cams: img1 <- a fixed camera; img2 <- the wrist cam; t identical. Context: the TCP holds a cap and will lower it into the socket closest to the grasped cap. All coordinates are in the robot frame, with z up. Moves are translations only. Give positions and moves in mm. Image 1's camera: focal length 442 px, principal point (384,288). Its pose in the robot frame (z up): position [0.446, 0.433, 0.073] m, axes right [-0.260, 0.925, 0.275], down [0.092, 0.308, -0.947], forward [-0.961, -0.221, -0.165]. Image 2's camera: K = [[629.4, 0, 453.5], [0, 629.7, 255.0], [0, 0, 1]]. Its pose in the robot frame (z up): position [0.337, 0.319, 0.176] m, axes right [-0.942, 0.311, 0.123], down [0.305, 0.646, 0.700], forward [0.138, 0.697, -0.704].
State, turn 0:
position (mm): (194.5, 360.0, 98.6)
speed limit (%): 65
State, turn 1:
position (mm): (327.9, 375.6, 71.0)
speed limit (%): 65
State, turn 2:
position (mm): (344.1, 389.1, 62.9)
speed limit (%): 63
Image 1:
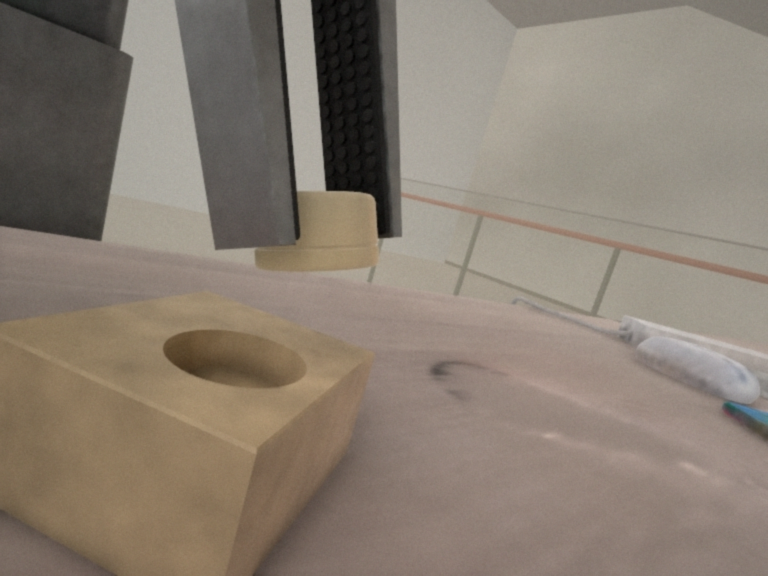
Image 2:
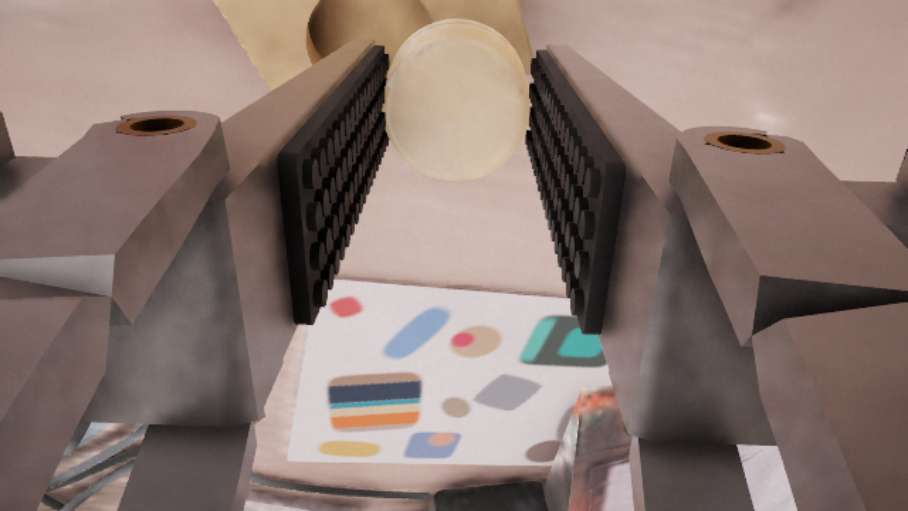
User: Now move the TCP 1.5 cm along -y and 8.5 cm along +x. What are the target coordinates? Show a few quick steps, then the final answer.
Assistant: Now at (344.1, 389.1, 62.9)
Move by (85.0, -15.0, 0.0)
x: 344.1 + 85.0 = 429.1
y: 389.1 - 15.0 = 374.1
z: 62.9 + 0.0 = 62.9
=> (429.1, 374.1, 62.9)

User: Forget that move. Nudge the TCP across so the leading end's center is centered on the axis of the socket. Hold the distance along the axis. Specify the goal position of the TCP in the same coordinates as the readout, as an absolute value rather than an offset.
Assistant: (360.5, 382.8, 62.9)
